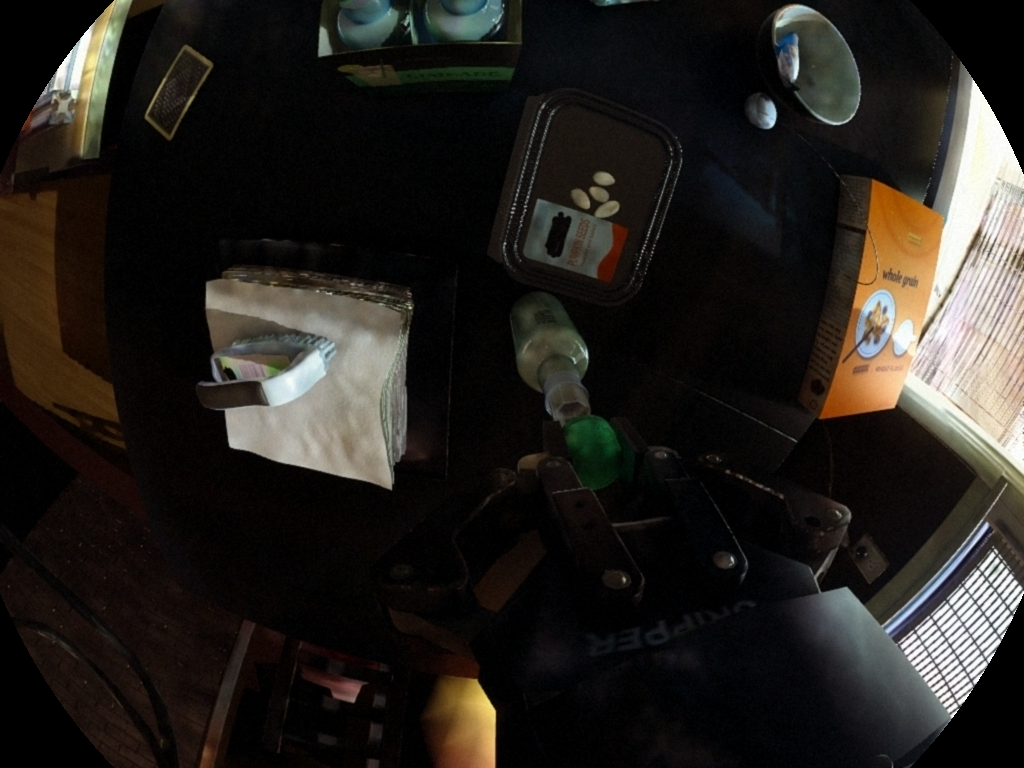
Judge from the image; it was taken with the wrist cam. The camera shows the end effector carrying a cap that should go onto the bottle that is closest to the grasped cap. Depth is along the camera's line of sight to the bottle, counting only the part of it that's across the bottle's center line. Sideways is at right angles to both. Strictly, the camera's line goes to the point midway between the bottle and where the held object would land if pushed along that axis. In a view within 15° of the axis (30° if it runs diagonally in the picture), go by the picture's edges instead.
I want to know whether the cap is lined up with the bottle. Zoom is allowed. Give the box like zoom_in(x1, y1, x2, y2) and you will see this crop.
zoom_in(490, 320, 660, 490)
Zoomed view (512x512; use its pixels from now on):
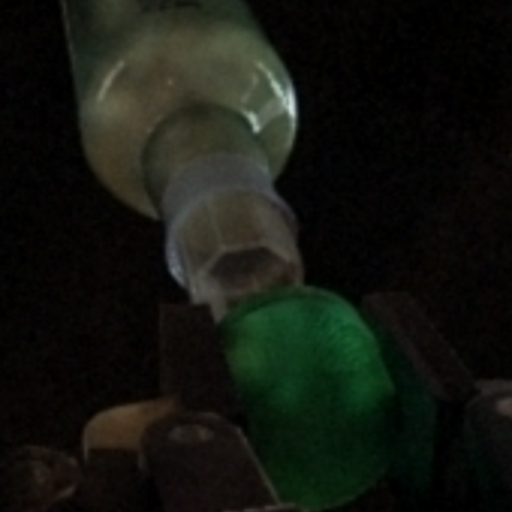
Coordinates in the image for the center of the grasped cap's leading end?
x=286, y=357
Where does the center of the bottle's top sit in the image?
x=248, y=290
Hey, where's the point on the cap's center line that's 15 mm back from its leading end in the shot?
x=306, y=419
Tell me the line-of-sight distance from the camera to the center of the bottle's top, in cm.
19.5 cm
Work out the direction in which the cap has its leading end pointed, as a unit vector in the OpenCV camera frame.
[-0.02, -0.44, 0.90]
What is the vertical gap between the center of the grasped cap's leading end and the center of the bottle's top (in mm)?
27 mm
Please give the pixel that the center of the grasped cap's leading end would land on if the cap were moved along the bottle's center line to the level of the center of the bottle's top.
x=251, y=259
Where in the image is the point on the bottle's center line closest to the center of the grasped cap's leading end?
x=282, y=390
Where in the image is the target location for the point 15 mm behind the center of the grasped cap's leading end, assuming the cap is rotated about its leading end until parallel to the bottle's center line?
x=309, y=423
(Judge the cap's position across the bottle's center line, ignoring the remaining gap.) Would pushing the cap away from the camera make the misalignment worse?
No
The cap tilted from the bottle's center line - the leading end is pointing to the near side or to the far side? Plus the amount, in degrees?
far side, 3°
